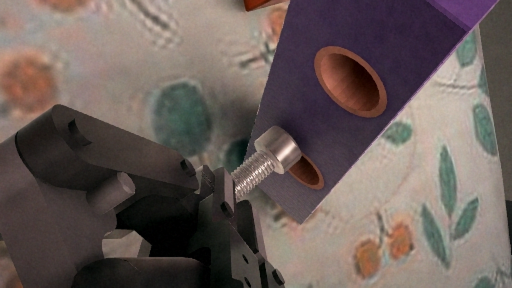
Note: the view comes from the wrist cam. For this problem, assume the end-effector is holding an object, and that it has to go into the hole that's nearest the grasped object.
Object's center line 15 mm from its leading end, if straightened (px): [262, 167]
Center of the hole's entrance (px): [299, 166]

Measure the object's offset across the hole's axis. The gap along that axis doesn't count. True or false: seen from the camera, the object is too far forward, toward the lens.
True

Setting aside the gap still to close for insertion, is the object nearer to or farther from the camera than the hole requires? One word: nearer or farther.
nearer
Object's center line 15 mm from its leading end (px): [259, 165]

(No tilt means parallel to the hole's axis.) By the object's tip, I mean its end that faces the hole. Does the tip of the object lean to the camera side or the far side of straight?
It leans to the camera side, by 6°.

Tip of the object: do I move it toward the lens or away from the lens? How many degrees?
Away from the lens, 6°

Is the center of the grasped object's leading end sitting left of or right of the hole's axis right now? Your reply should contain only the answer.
Left

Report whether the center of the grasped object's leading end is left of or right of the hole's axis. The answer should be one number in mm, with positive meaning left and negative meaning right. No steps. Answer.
10.6

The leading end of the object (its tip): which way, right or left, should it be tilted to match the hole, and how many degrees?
Left, 4°

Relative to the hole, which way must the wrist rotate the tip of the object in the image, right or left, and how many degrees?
Left, 4 degrees
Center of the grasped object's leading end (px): [287, 141]
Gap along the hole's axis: 1.4 mm
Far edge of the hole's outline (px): [292, 173]
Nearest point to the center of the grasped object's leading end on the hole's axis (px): [297, 169]
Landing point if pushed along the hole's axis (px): [289, 139]
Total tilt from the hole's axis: 7°
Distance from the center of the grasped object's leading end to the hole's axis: 16.8 mm
